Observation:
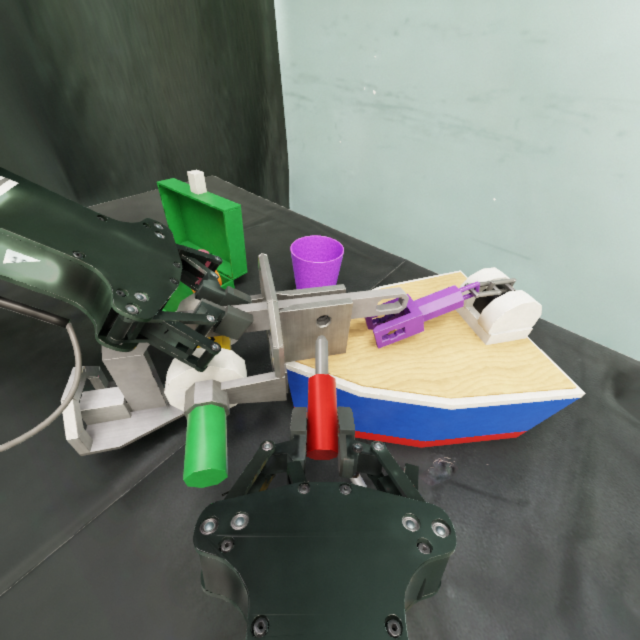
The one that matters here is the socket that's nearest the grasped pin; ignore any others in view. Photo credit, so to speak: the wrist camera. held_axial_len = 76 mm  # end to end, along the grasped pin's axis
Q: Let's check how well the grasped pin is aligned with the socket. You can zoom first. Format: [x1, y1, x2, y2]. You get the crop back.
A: [280, 300, 380, 400]
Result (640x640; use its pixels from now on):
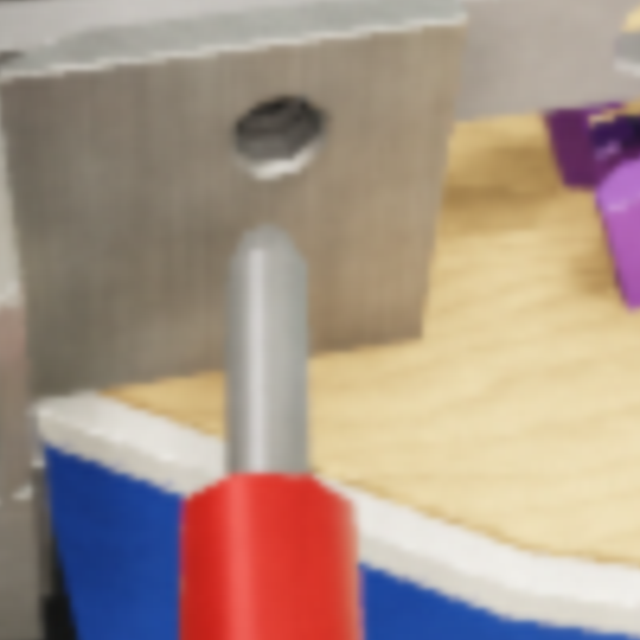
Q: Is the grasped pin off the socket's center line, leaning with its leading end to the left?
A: no
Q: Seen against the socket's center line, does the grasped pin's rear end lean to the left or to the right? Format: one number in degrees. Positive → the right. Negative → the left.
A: -14
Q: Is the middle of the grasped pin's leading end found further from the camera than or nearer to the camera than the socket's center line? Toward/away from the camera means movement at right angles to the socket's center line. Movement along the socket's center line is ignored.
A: further
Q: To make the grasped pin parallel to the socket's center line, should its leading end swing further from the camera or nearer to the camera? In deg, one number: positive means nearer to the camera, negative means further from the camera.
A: -2
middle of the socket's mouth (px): (279, 136)
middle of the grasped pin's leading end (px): (266, 236)
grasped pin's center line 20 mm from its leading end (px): (267, 397)
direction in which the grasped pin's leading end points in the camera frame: [0.00, -0.75, 0.66]
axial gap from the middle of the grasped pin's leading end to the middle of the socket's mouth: 11.4 mm
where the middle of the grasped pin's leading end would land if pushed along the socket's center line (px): (241, 162)
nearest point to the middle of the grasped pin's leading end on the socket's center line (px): (305, 209)
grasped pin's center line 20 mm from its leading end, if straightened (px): (315, 381)
